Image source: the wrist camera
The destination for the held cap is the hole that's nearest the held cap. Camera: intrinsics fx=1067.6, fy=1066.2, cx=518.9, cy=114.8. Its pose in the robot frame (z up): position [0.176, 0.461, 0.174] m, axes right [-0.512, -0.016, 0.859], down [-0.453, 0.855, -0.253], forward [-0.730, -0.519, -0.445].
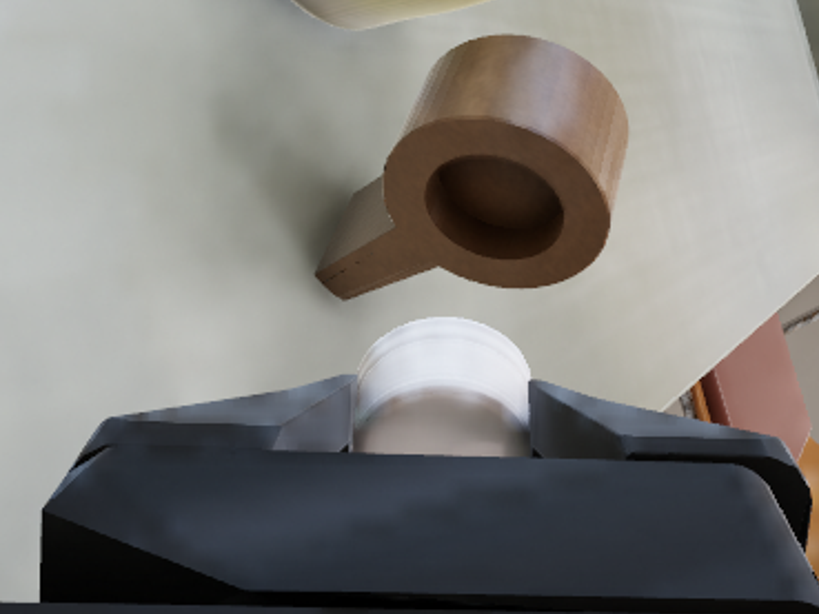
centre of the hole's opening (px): (493, 209)
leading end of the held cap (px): (443, 387)
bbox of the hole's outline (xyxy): [424, 154, 563, 260]
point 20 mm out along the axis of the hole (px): (471, 274)
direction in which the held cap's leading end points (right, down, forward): [-0.05, -0.43, 0.90]
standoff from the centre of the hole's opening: 55.8 mm
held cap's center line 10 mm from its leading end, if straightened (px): (428, 434)
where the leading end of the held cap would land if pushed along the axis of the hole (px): (511, 181)
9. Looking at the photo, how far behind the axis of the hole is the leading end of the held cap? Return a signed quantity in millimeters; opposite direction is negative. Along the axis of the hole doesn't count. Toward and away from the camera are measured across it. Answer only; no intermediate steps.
-10.1
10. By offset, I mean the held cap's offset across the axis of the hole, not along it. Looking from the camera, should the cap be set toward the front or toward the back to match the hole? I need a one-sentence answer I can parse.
It should be set toward the back.
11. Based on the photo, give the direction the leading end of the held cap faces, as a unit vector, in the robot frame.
[-0.44, -0.83, -0.33]
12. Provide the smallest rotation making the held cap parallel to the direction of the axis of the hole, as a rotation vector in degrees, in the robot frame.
[-18, 7, 5]
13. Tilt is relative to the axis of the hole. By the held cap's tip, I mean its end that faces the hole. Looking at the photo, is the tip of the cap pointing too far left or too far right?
It's pointing too far left.
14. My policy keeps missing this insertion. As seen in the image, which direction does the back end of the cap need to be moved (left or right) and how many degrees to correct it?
Left, 10.8 degrees
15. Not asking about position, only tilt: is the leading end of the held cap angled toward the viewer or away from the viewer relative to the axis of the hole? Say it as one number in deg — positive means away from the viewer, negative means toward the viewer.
16.9
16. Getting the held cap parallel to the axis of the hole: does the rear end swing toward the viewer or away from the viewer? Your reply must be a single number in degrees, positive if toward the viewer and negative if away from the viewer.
-16.9
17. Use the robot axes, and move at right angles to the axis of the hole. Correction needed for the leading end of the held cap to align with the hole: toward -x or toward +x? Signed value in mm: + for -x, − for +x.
5.7
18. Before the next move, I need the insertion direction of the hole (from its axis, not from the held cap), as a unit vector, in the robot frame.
[-0.39, -0.92, 0.00]
